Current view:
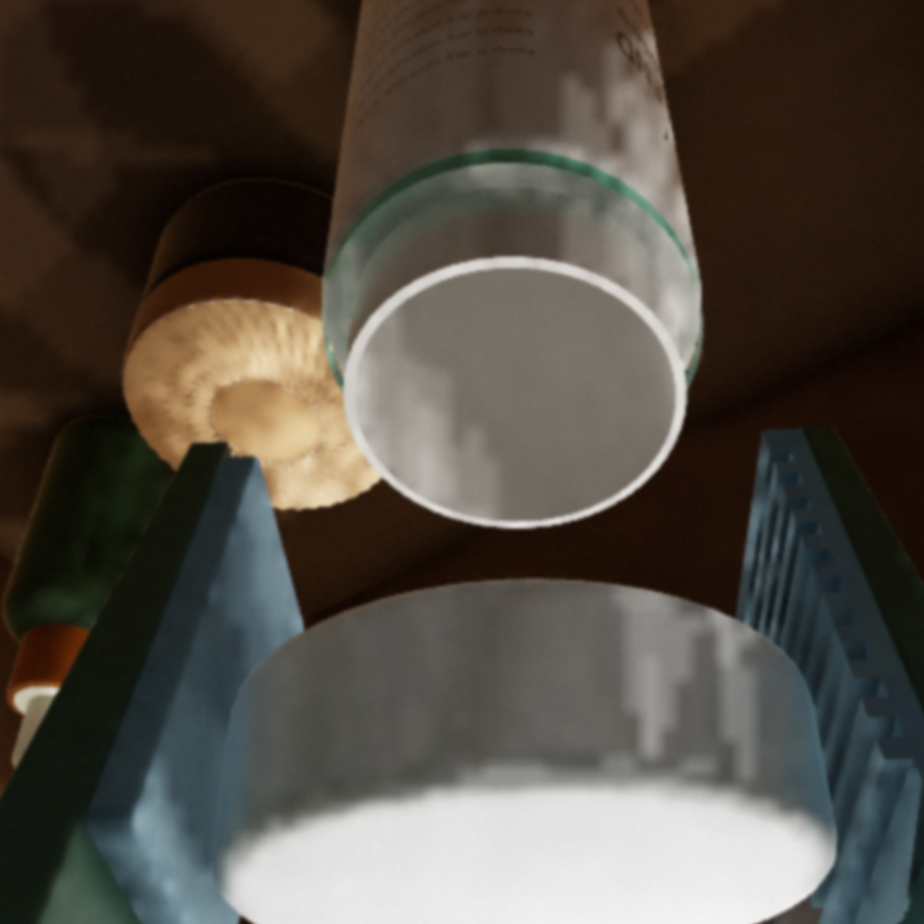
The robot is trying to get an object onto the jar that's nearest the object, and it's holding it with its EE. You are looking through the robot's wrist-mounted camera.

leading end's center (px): (527, 731)
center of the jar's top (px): (517, 412)
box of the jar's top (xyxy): [342, 256, 687, 527]
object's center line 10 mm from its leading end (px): (530, 835)
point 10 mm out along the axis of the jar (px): (518, 469)
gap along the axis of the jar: 52.0 mm
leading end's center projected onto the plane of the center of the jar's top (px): (517, 353)
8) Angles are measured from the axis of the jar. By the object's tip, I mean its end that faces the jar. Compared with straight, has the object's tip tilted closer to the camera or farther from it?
Closer to the camera.
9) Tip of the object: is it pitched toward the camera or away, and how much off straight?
Toward, 5°
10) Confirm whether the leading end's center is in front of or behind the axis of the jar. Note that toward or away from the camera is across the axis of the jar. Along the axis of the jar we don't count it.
in front
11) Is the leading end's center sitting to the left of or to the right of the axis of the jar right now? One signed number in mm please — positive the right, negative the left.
0.2
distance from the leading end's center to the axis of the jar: 9.0 mm
